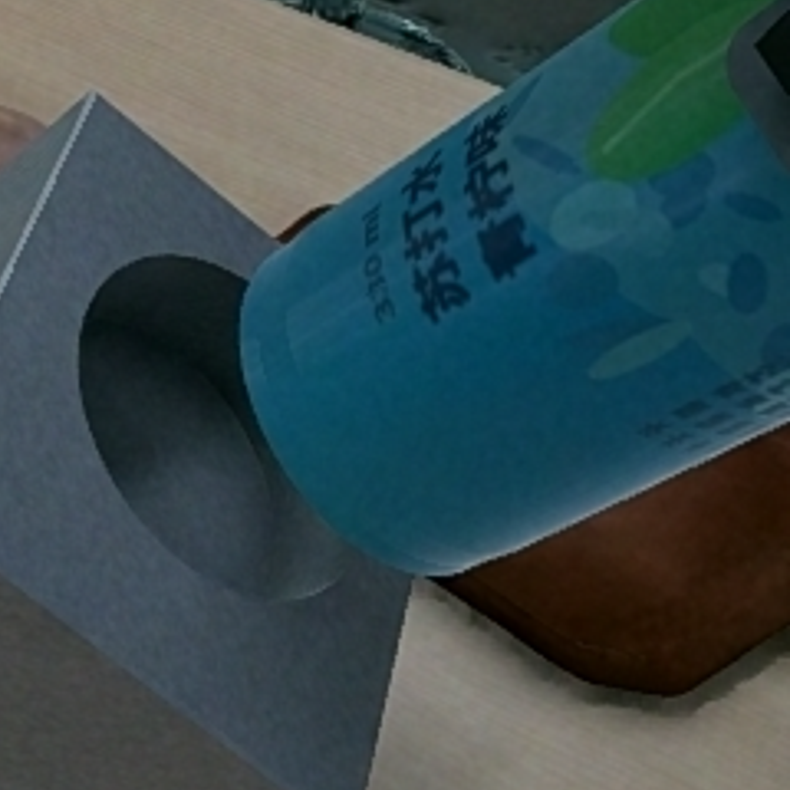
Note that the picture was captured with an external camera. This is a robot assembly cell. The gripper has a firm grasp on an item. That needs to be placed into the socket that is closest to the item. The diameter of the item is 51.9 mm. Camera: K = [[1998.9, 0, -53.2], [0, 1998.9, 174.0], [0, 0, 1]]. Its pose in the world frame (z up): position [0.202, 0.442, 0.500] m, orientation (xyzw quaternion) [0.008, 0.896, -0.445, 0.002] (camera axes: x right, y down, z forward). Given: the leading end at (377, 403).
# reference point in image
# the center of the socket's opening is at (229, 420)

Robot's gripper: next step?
Move the item 8.9 mm up in the image. Then push it straight in.
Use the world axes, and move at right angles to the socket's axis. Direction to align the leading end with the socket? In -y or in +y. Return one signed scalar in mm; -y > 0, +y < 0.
+5.9
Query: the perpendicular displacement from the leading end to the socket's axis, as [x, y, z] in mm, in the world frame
[4.5, -5.9, 5.0]
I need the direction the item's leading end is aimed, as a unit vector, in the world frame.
[0.56, -0.26, -0.79]
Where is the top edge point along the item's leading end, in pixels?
(280, 249)
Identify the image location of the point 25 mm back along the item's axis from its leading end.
(510, 326)
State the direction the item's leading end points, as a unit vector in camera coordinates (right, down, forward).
[-0.55, 0.48, 0.68]
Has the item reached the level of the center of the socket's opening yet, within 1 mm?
No
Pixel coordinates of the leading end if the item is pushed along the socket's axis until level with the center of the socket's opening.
(261, 472)
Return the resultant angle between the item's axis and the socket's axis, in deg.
1
